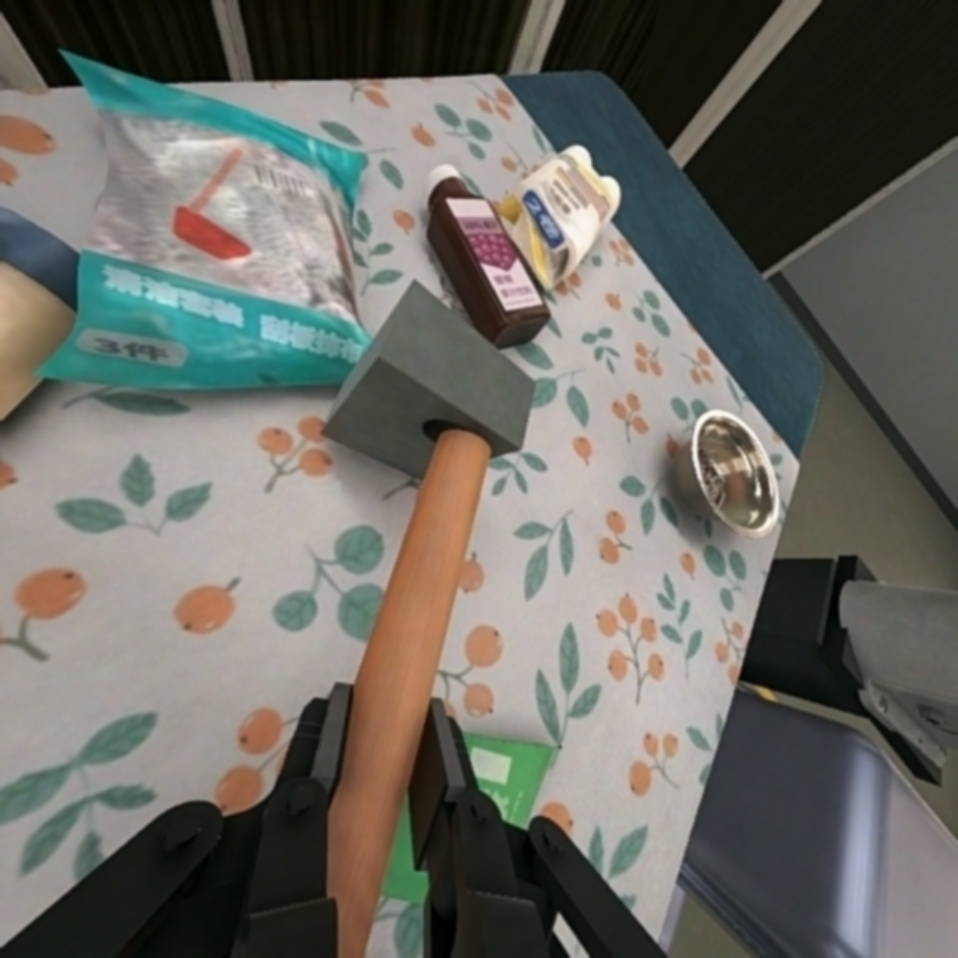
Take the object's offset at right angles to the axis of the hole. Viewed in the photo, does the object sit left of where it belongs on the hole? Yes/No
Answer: No
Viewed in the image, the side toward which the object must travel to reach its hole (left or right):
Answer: Left
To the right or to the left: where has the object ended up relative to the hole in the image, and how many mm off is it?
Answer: To the right, 8.5 mm
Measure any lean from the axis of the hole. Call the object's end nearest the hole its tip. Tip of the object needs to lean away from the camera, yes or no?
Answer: No
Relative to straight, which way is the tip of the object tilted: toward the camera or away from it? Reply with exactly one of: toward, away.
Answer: away
